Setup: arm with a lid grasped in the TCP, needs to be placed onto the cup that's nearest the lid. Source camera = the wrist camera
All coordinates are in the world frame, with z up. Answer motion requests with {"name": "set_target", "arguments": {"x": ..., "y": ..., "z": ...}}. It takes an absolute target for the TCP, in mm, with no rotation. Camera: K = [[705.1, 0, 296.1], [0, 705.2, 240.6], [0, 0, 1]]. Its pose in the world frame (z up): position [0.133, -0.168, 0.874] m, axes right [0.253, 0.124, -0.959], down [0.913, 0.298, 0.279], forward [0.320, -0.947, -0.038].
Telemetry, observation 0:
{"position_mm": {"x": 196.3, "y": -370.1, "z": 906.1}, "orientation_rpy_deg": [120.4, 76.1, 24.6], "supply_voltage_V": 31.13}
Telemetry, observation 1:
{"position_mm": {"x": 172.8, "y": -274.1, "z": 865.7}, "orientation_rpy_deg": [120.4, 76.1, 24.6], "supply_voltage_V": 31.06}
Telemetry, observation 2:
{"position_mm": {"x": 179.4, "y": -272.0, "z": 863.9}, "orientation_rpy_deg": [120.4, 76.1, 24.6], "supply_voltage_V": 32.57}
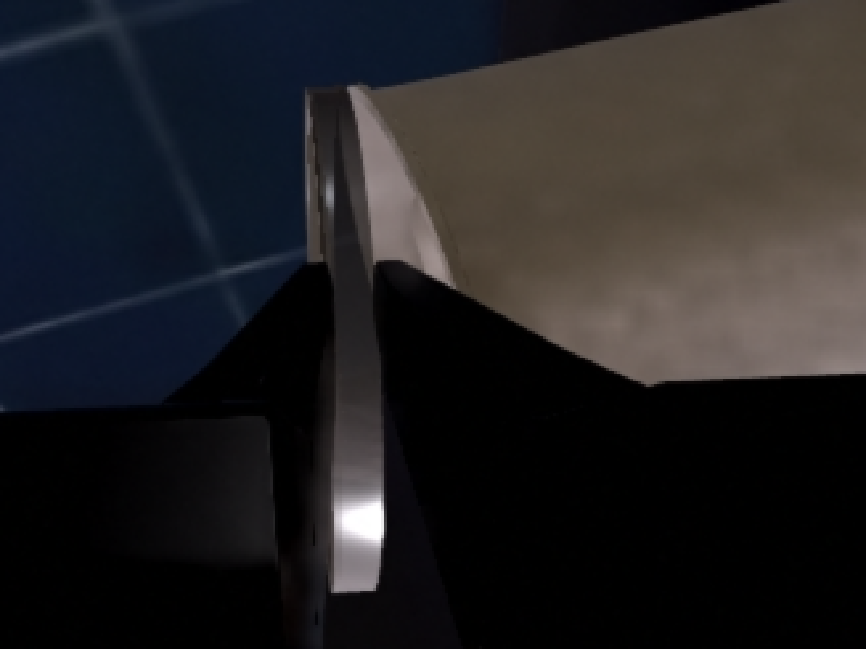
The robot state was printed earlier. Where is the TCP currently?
{"x": 179.4, "y": -272.0, "z": 863.9}
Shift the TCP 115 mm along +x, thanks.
{"name": "set_target", "arguments": {"x": 294.4, "y": -272.0, "z": 863.9}}
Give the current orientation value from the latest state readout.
[120.4, 76.1, 24.6]
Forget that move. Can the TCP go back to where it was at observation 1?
{"name": "set_target", "arguments": {"x": 172.8, "y": -274.1, "z": 865.7}}
